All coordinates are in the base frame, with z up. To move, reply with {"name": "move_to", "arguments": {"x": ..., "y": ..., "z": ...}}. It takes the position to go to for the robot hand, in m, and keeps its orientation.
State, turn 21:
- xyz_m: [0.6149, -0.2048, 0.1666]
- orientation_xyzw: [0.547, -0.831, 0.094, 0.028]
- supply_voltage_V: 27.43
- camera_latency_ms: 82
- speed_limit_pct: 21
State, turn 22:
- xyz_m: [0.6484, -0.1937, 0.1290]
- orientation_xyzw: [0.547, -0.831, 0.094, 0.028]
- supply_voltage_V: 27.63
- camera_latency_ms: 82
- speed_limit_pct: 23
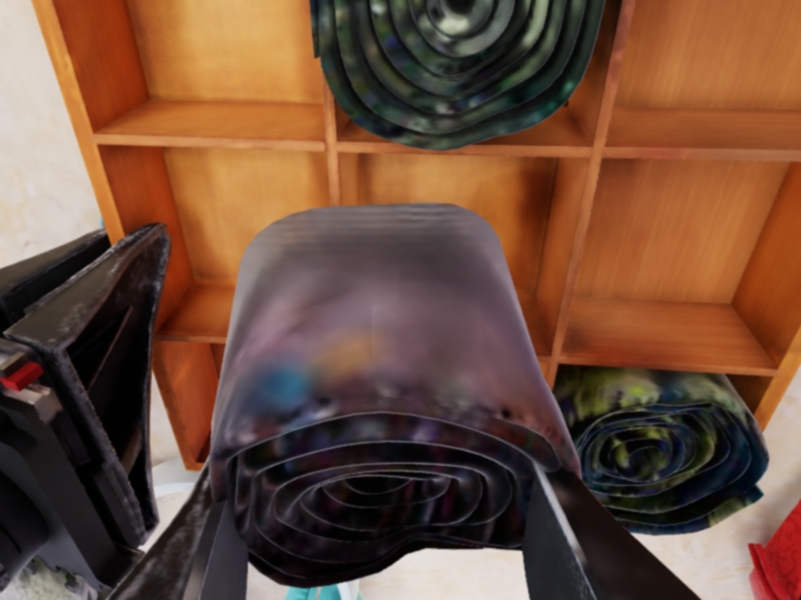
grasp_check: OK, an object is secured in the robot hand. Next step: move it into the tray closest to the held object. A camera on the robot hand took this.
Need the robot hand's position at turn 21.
[0.6149, -0.2048, 0.1666]

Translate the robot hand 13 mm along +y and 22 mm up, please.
{"name": "move_to", "arguments": {"x": 0.6484, "y": -0.1807, "z": 0.1510}}

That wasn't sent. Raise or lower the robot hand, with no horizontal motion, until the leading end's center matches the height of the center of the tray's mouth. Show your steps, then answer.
Now at [0.6484, -0.1937, 0.1290]
Move by [0.0000, 0.0000, -0.0305]
x: 0.6484 + 0.0000 = 0.6484
y: -0.1937 + 0.0000 = -0.1937
z: 0.1290 - 0.0305 = 0.0985
Final answer: {"name": "move_to", "arguments": {"x": 0.6484, "y": -0.1937, "z": 0.0985}}
